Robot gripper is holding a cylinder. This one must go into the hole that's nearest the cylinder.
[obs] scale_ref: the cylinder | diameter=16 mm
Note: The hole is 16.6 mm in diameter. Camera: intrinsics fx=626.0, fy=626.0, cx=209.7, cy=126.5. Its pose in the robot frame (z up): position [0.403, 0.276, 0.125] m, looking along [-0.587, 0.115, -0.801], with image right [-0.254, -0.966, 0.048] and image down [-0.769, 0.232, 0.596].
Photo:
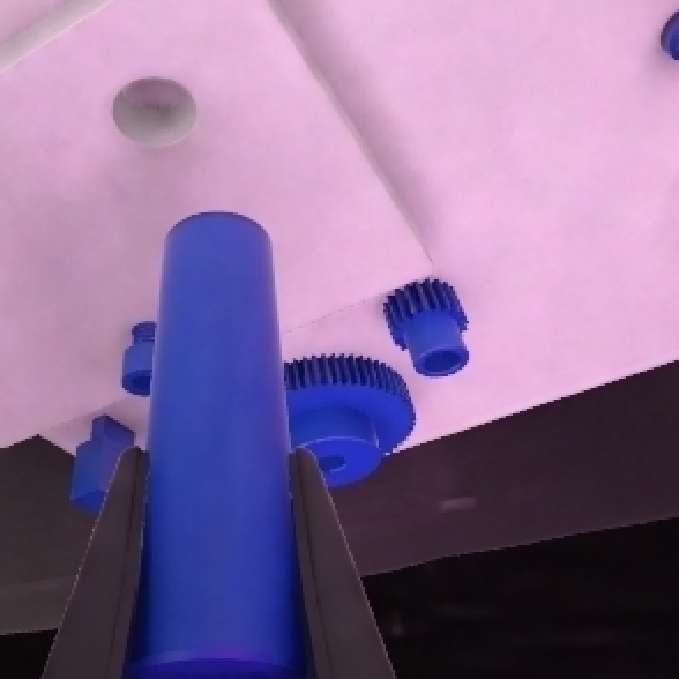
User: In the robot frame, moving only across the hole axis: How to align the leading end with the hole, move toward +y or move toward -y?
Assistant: +y
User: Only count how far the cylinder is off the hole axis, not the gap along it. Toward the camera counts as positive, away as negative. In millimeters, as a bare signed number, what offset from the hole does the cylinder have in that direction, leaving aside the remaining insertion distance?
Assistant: 4.3
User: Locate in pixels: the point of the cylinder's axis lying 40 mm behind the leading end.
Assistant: (217, 561)
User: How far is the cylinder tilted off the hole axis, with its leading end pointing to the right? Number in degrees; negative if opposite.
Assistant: 3
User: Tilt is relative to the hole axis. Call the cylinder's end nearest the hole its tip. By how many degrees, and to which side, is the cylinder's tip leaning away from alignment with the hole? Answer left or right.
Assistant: 3 degrees, right
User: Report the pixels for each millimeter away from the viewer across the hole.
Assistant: 4.0
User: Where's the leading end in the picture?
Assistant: (217, 246)
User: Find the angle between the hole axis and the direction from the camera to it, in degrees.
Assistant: 35°
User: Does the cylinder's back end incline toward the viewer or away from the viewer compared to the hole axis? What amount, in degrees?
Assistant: away, 1°
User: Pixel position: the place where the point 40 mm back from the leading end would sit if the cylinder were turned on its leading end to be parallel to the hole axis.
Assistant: (241, 558)
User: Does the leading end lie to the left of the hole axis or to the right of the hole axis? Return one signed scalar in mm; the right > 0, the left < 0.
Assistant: 10.3
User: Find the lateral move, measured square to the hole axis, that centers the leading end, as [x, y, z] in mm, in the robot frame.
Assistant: [-1.4, 11.1, 0.0]
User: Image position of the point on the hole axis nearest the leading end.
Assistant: (148, 268)
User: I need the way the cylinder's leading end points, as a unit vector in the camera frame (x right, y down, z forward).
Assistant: [0.01, -0.61, 0.79]
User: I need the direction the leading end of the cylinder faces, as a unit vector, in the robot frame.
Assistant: [0.00, -0.06, -1.00]
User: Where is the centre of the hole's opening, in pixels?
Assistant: (154, 113)
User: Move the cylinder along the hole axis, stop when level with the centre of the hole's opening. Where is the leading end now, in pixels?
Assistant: (206, 95)
